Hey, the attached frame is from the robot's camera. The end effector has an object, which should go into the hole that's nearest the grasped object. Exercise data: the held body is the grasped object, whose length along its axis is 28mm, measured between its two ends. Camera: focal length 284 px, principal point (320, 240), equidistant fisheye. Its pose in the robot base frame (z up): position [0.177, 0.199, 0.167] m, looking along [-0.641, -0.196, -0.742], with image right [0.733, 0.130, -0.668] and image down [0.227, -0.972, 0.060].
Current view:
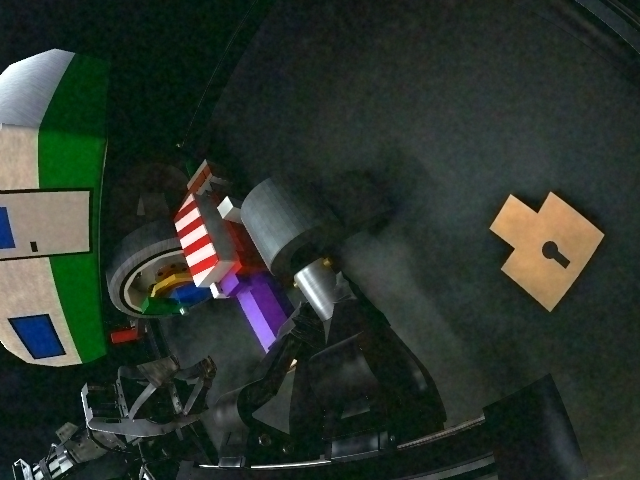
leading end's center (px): (308, 267)
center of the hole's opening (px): (308, 251)
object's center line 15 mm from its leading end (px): (324, 290)
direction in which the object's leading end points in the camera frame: [-0.55, -0.82, 0.16]
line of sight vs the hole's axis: 66 deg
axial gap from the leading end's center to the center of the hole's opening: 8.2 mm
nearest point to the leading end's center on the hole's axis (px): (316, 263)
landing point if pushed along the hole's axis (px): (300, 255)

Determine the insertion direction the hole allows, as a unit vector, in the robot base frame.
[-0.82, 0.58, 0.00]

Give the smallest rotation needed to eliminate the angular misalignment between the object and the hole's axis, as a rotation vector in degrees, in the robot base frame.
[-7, -10, 10]

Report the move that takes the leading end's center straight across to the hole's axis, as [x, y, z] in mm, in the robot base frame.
[1.2, 1.7, -4.7]

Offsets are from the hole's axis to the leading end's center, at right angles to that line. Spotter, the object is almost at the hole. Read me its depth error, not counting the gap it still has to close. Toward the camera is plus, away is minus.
+2.2 mm

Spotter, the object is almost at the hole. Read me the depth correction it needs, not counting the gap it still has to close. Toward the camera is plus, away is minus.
-2.2 mm

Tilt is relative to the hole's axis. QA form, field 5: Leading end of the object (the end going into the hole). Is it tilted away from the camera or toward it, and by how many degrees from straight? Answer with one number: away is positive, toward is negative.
-15°

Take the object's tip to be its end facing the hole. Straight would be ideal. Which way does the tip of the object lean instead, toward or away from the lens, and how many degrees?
Toward the lens, 15°

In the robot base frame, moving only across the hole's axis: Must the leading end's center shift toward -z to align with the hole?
yes
